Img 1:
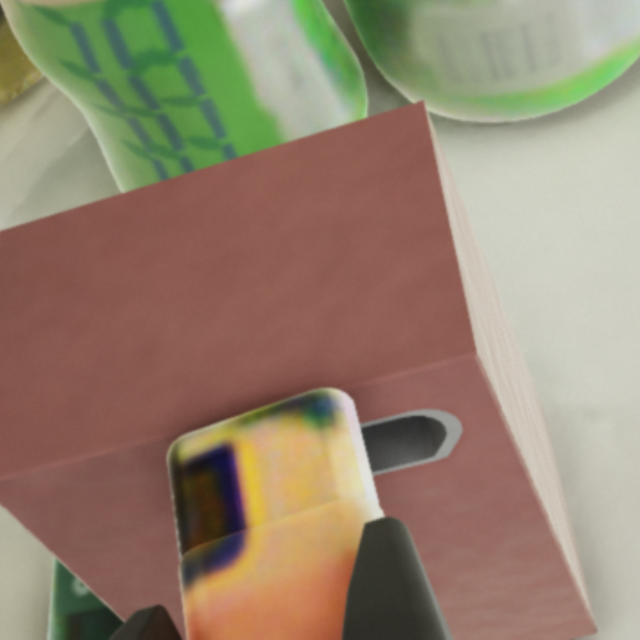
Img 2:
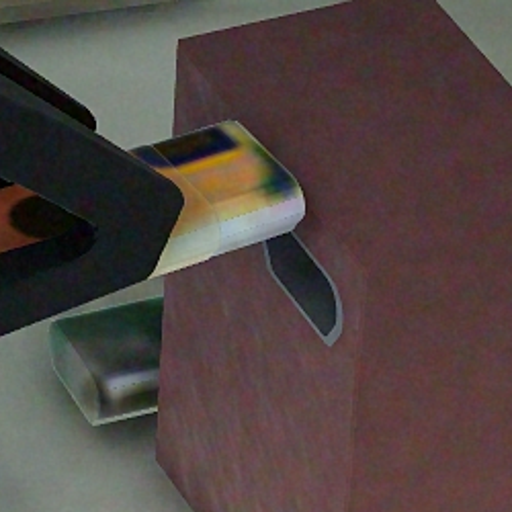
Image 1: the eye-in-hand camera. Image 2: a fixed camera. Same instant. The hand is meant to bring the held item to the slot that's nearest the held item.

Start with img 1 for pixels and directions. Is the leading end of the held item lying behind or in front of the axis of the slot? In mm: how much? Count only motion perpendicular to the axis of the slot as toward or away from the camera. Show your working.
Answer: Img 1: leading end at (261, 429), slot at (353, 453)
Img 2: leading end at (267, 174), slot at (300, 276)
Let g be the gap along the axis, d the offset away from img 1's camera, and s the offset to the right in img 1
s ≈ -10.5 mm
In img 1 it looks -3.9 mm out along the axis: 0.85 g + 0.52 d + 0.02 s = -3.9
In img 2 it looks -15.4 mm across the axis (down is positive): 0.57 d + 0.82 s = -15.4
Solving: g = 2.9 mm, d = -11.9 mm
Answer: 11.9 mm in front
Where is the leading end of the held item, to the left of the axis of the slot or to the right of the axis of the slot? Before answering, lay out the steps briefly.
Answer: Leading end at (261, 429), slot at (353, 453)
Gap along the axis ≈ 2.9 mm
Pushed straight in, it lands at (259, 407)
Its miss has a component of 88.9 px to the left
Scale that way ≈ 8.48 px/mm
Offset = 88.9 / 8.48 = 10.5 mm
Answer: Left
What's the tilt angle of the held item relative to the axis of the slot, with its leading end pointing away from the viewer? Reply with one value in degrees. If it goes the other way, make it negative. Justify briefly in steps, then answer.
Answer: If it were straight, the held item would be seen about 57° from end-on
It's seen about 56° from end-on
Its rear end leans 57 - 56 = 1° toward the viewer, so its leading end points away from the viewer
Answer: 1
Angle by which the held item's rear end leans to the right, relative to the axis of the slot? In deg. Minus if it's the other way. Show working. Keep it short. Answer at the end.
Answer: Leading end at (261, 429)
20 mm back along its center line: (291, 590)
If it were straight, that would be at (273, 593)
The difference has a component of 18.3 px to the right
At about 9.71 px/mm, that's 18.3 / 9.71 = 1.9 mm
Its rear end leans asin(1.9 / 20) = 5° that way, so its leading end points to the left
Answer: 5
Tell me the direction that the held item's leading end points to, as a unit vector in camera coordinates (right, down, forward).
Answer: [-0.15, -0.72, 0.68]
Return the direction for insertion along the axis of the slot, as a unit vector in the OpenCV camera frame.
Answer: [-0.05, -0.74, 0.67]
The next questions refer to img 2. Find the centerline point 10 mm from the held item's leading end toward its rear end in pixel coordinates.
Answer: (207, 193)
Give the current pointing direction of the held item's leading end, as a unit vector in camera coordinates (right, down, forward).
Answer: [0.85, -0.30, 0.44]
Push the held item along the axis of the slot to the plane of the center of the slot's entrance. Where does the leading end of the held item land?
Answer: (285, 169)
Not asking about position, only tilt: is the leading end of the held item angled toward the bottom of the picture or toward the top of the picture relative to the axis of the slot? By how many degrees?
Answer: 4 degrees up
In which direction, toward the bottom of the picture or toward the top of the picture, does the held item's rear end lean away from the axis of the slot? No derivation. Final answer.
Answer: Down
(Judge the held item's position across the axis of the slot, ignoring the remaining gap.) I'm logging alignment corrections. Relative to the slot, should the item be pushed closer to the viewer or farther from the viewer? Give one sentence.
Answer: It should be pushed farther from the viewer.
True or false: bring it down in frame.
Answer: True
